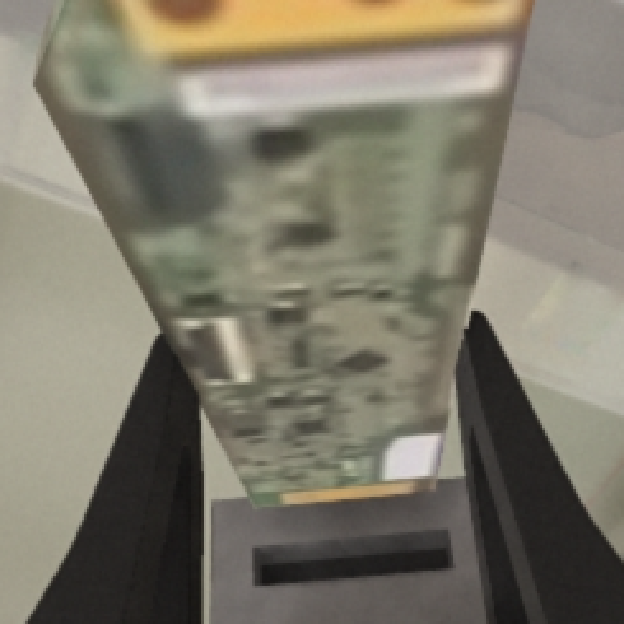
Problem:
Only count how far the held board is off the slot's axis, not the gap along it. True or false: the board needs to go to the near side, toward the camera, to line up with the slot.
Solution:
True
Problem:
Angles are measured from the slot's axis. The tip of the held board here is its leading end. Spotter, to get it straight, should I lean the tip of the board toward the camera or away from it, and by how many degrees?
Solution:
Toward the camera, 8°
